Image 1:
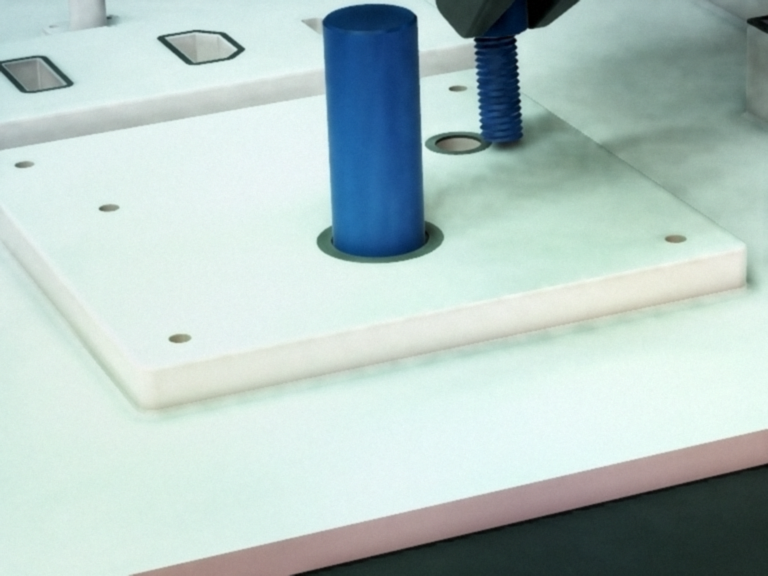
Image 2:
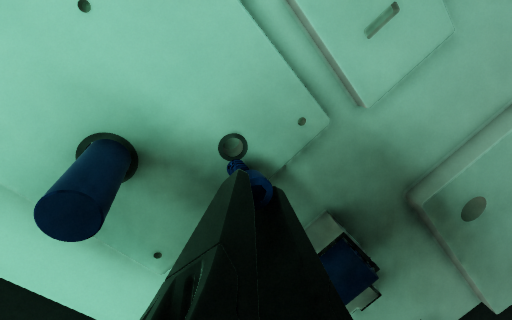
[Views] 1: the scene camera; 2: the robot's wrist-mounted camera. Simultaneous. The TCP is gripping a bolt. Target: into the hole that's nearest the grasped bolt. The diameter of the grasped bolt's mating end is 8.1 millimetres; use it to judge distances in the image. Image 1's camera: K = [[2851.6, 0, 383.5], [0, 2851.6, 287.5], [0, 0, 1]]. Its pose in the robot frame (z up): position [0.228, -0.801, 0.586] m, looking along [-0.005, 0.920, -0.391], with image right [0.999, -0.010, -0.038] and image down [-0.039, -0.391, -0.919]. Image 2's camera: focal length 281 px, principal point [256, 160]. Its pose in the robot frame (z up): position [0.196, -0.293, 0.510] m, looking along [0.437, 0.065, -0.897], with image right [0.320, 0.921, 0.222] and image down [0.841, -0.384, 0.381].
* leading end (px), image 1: [501, 136]
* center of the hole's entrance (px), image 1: [458, 142]
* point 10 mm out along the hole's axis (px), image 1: [456, 93]
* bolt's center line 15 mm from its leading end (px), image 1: [496, 59]
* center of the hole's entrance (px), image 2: [233, 147]
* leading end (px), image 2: [235, 167]
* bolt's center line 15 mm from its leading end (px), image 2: [245, 180]
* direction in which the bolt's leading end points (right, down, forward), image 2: [-0.32, -0.30, 0.90]
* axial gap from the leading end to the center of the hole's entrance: 2 mm
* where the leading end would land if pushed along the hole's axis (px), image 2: [234, 165]
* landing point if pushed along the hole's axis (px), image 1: [502, 145]
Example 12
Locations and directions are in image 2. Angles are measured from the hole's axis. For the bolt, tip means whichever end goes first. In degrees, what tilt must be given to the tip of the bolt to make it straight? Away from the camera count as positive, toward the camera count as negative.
-2°
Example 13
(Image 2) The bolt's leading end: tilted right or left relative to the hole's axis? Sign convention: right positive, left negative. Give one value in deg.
-7
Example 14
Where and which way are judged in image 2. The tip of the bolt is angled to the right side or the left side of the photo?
It is angled to the left side.
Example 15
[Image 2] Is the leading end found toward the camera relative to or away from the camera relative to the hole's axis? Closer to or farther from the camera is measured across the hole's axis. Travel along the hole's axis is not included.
away
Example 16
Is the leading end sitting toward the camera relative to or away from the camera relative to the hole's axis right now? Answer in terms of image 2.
away
